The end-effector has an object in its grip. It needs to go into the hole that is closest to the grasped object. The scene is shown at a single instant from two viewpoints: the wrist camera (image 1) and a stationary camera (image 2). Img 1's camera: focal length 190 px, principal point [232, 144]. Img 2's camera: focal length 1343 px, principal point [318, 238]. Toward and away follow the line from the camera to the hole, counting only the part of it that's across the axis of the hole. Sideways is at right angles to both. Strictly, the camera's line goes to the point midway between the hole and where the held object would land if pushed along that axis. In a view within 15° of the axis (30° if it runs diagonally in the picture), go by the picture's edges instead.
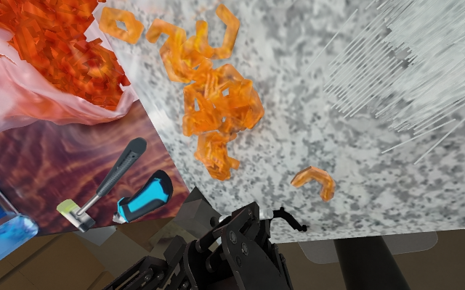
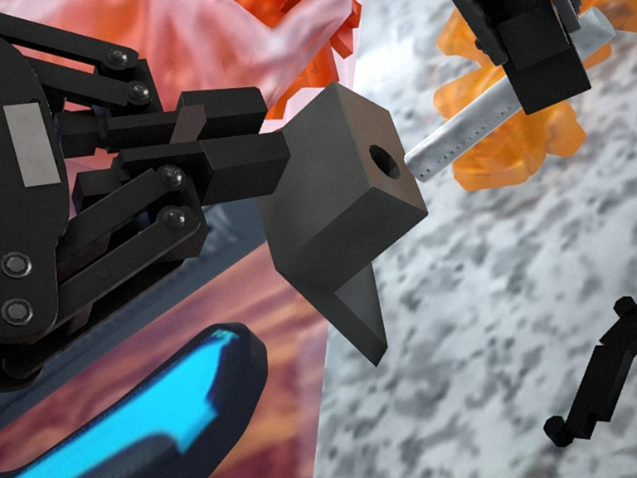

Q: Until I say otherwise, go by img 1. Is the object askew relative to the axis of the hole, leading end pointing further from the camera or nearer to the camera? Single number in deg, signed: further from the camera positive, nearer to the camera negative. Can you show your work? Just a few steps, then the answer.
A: If it were straight, the object would be seen about 45° from end-on
It's seen about 46° from end-on
Its tail end leans 46 - 45 = 1° further from the camera, so its leading end points nearer to the camera
Final answer: -1

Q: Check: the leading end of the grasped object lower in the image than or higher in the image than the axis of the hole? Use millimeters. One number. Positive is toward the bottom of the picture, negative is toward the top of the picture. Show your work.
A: Leading end at [221, 220], hole at [213, 222]
Gap along the axis ≈ 5.1 mm
Pushed straight in, it lands at [218, 221]
Its miss has a component of 0.2 px toward the top of the picture
Scale that way ≈ 1.1 px/mm
Offset = 0.2 / 1.1 = 0.2 mm
Final answer: -0.2

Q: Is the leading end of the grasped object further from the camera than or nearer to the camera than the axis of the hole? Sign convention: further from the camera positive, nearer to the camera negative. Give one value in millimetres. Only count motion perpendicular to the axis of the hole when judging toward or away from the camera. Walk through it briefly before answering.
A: Img 1: leading end at [221, 220], hole at [213, 222]
Img 2: leading end at [415, 168], hole at [384, 162]
Let g be the gap along the axis, d the offset away from img 1's camera, and s the offset downward in img 1
s ≈ -0.2 mm
In img 1 it looks 7.7 mm out along the axis: 0.67 g + 0.74 d = 7.7
In img 2 it looks 4.4 mm out along the axis: 0.92 g - 0.06 d - 0.38 s = 4.4
Solving: g = 5.1 mm, d = 5.8 mm
Final answer: 5.8
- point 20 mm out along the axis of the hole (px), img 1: [228, 219]
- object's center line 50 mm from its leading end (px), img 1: [266, 213]
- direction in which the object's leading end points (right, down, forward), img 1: [-0.75, 0.34, 0.57]
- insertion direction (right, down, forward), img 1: [-0.73, 0.34, 0.59]
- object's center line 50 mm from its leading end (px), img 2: [587, 34]
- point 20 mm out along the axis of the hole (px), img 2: [447, 108]
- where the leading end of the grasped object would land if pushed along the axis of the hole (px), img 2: [400, 181]

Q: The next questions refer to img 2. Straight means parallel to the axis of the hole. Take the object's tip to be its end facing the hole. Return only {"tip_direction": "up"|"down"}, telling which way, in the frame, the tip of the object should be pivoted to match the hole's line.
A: {"tip_direction": "down"}

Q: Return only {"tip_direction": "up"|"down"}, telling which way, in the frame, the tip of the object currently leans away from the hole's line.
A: {"tip_direction": "up"}
